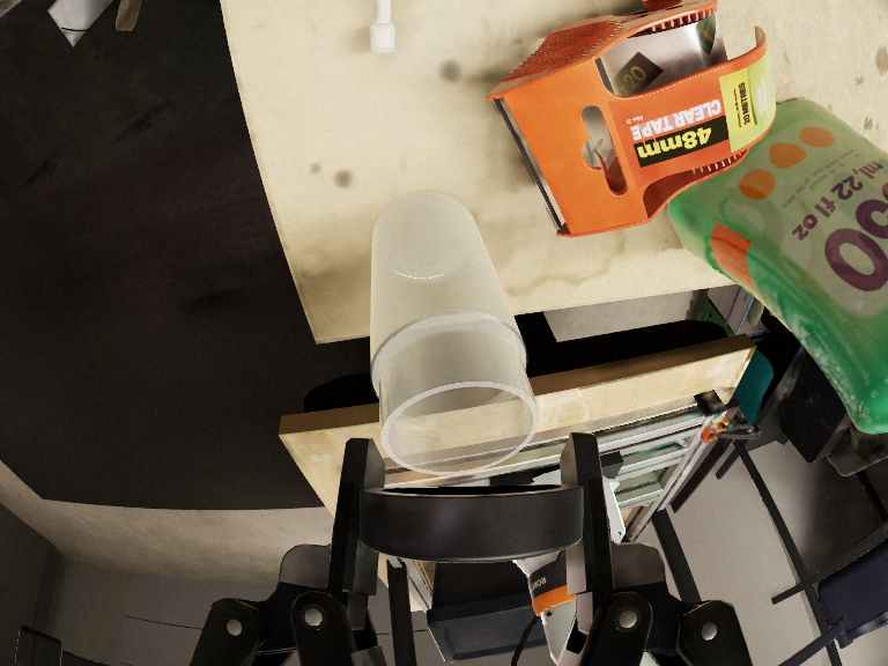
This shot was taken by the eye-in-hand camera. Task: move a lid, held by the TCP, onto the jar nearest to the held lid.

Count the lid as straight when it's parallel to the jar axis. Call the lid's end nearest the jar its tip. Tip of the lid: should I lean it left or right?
Left.
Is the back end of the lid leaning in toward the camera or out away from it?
away
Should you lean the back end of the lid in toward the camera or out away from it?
toward
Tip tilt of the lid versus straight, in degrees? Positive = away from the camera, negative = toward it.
-29°
